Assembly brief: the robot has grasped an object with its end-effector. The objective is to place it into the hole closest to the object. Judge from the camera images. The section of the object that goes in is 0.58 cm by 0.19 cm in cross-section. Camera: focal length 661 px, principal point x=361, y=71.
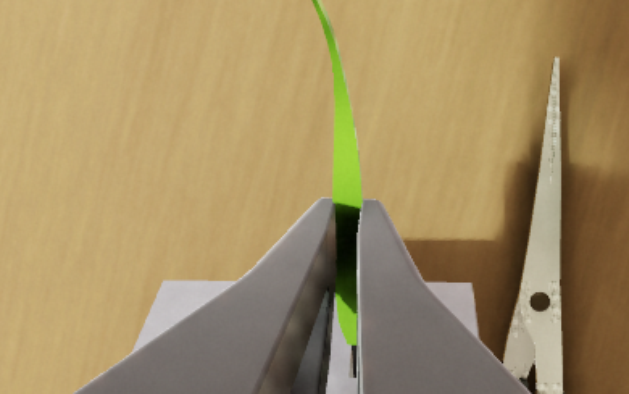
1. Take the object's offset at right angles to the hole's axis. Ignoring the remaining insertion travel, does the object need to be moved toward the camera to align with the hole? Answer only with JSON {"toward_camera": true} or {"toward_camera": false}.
{"toward_camera": true}
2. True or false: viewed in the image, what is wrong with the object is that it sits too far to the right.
False
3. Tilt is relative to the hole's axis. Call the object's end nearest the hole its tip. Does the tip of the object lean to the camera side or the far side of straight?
It leans to the far side, by 7.0°.
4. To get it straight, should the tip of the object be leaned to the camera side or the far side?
Lean it 7.0° to the camera side.
